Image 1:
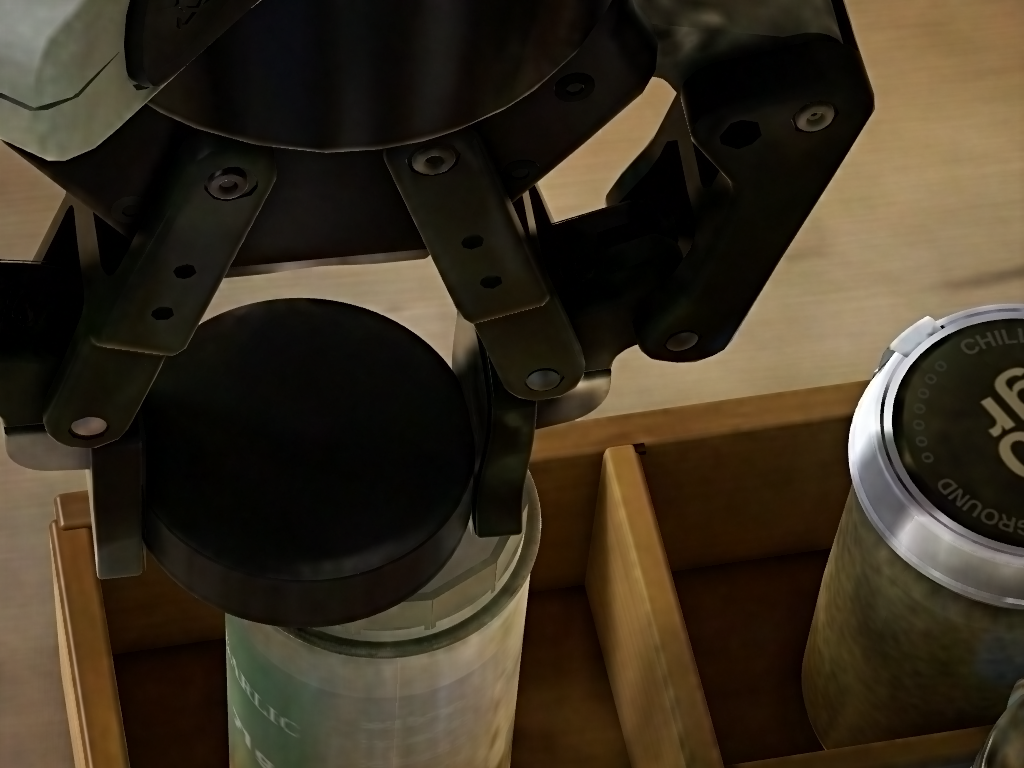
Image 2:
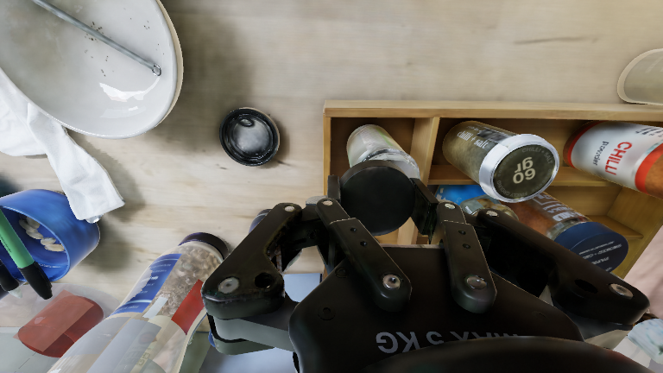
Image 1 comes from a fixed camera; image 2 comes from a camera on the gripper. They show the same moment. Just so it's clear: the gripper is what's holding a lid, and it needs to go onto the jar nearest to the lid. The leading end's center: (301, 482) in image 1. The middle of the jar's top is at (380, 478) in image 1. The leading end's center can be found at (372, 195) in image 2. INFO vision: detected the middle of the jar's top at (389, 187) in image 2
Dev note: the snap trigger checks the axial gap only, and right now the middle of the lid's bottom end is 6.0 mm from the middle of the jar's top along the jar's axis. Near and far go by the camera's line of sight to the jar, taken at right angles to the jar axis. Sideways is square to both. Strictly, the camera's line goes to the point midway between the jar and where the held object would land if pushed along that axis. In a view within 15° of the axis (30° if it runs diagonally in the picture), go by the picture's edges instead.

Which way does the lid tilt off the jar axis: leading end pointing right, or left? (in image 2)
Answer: left
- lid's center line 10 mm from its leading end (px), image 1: (303, 442)
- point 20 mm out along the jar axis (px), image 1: (382, 401)
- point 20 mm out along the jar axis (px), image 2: (396, 201)
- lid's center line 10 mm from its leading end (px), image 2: (375, 202)
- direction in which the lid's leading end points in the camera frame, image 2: [-0.03, -0.41, 0.91]
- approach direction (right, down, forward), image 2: [-0.01, -0.43, 0.90]
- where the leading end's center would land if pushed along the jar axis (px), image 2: (371, 191)
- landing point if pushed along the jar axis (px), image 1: (301, 504)
